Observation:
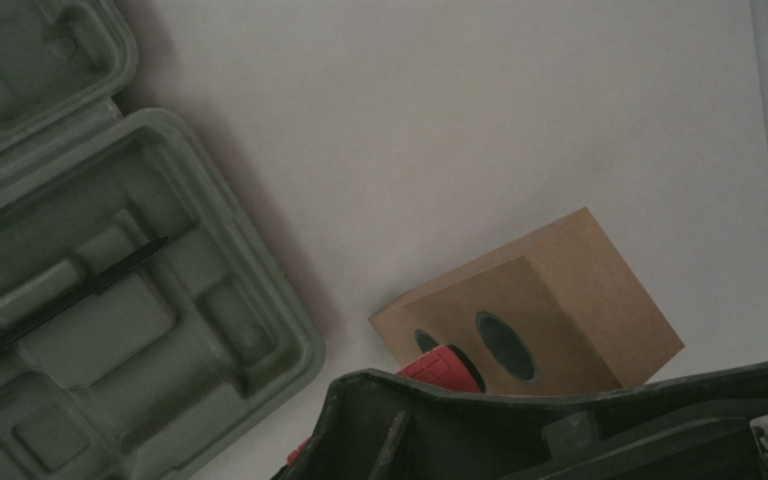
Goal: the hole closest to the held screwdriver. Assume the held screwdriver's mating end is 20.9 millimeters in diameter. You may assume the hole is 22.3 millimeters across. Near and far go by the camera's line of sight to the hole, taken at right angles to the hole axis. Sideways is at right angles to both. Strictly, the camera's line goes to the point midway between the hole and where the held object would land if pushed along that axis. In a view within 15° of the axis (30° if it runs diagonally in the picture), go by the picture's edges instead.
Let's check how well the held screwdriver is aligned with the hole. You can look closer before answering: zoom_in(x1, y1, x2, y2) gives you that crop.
zoom_in(420, 250, 580, 410)
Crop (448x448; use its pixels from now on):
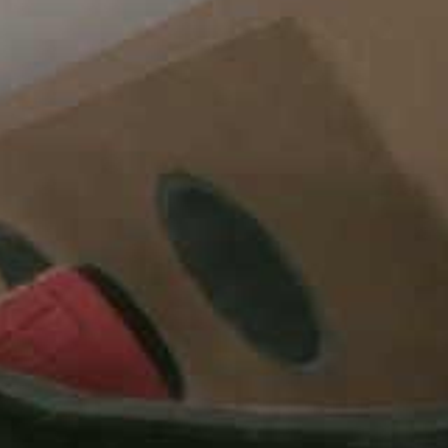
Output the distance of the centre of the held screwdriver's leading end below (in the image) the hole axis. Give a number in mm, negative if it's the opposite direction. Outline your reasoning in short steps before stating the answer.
Leading end at (143, 322), hole at (241, 275)
Gap along the axis ≈ 12.3 mm
Pushed straight in, it lands at (233, 250)
Its miss has a component of 24.5 px toward the top of the picture
Scale that way ≈ 10.01 px/mm
Offset = 24.5 / 10.01 = 2.4 mm
=> -2.4
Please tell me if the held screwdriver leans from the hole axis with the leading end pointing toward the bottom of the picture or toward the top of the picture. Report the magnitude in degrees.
Down, 2°
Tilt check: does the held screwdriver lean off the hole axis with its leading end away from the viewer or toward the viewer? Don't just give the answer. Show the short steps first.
If it were straight, the held screwdriver would be seen about 72° from end-on
It's seen about 78° from end-on
Its tail end leans 78 - 72 = 6° away from the viewer, so its leading end points toward the viewer
=> Toward
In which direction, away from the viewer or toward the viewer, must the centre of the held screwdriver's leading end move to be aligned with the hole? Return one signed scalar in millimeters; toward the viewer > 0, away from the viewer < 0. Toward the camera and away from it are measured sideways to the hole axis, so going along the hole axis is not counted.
-2.8
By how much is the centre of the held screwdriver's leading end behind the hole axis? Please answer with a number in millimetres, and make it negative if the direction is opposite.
-2.8
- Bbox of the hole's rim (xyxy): [167, 186, 321, 364]
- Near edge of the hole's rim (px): (274, 249)
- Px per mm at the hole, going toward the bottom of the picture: 10.0
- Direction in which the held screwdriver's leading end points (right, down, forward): [0.81, -0.55, 0.20]
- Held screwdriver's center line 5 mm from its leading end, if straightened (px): (106, 352)
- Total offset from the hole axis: 3.7 mm
